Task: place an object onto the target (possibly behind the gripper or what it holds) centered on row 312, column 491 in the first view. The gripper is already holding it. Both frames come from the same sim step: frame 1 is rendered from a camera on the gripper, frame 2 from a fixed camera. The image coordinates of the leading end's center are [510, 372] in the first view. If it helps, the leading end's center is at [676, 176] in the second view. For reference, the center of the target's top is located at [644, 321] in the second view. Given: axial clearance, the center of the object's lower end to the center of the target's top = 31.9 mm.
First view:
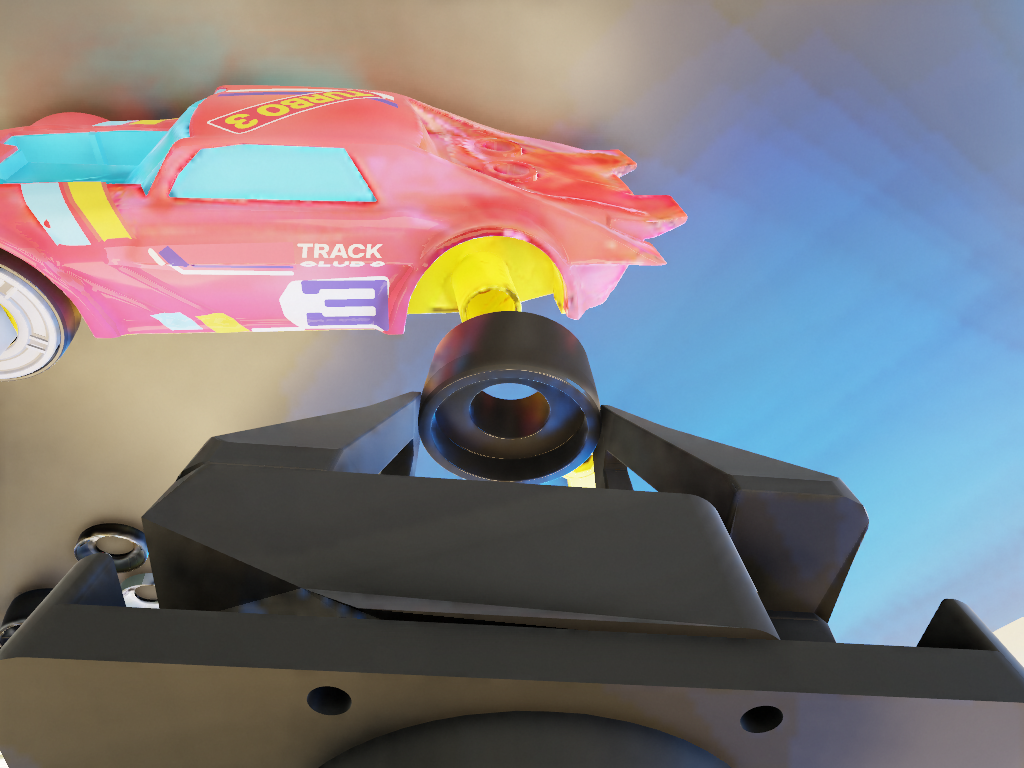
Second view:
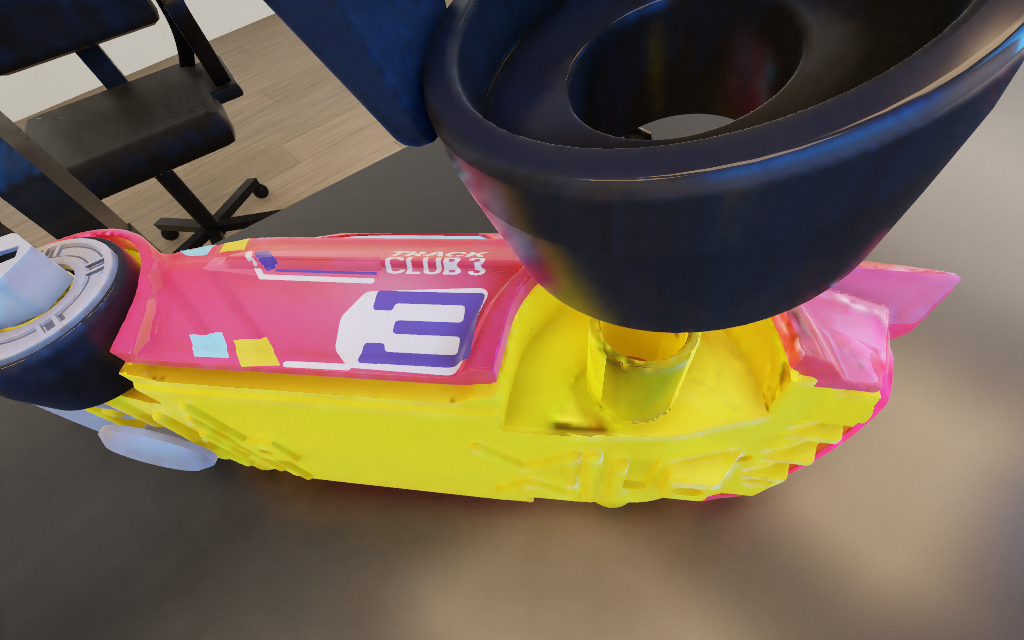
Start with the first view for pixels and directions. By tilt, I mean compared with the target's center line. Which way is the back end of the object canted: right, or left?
It's canted left.
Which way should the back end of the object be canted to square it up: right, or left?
It should be canted right.
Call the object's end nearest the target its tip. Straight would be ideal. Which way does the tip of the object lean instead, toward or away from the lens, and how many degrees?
Toward the lens, 3°
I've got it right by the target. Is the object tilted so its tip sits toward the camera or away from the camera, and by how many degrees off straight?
Tip toward the camera, 3°
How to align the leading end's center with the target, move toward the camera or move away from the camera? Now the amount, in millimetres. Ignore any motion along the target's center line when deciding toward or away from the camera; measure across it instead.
0.0 mm
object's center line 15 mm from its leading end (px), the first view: [509, 411]
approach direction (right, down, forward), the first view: [-0.19, -0.62, 0.76]
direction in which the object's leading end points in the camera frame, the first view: [0.01, -0.70, 0.71]
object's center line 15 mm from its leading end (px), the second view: [674, 62]
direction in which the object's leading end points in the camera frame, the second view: [0.32, 0.47, 0.83]
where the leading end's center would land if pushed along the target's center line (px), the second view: [644, 321]
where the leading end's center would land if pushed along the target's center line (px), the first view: [491, 312]
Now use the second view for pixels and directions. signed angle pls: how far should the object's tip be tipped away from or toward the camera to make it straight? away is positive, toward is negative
-9°
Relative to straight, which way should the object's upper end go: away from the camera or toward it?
Its upper end should go away from the camera.
